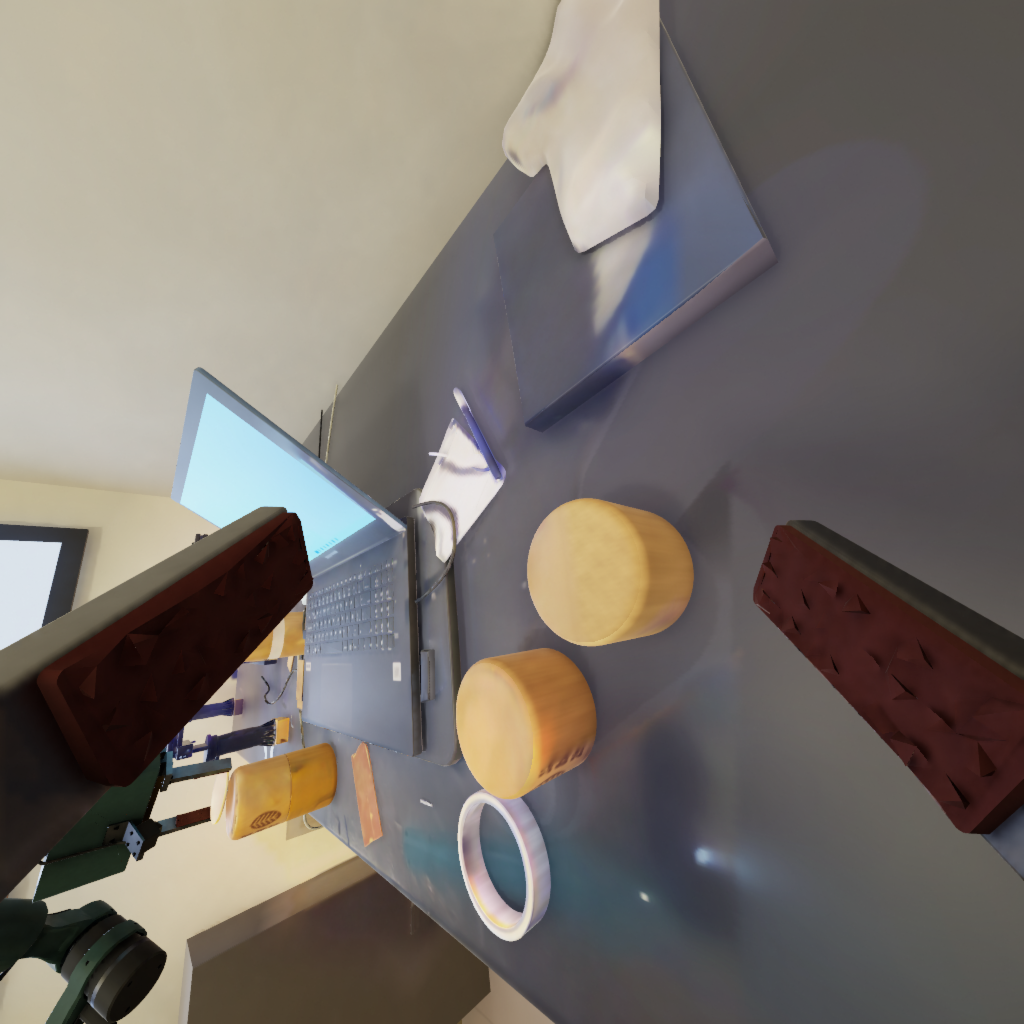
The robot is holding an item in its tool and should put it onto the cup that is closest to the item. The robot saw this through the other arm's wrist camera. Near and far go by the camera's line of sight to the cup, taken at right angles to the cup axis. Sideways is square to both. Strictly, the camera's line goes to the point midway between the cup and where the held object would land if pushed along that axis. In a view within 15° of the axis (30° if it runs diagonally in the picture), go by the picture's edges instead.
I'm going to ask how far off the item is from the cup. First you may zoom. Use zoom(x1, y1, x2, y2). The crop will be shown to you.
zoom(180, 710, 360, 890)
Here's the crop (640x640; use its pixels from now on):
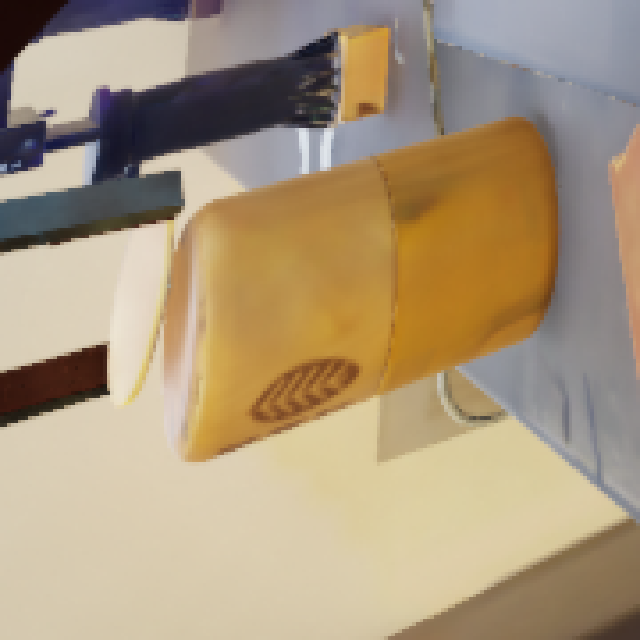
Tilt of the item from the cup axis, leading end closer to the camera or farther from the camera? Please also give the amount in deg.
4° farther
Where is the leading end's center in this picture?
[145, 289]
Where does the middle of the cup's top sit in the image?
[177, 336]
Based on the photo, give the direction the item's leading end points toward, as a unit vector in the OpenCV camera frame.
[0.71, 0.23, 0.67]
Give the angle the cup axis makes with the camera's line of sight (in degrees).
81
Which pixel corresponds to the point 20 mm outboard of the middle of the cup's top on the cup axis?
[112, 357]
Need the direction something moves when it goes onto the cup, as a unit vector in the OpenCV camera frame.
[0.73, 0.12, 0.67]
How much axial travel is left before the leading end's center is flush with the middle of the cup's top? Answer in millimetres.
8.8 mm
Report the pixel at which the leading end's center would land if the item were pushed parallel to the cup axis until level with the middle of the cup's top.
[173, 281]
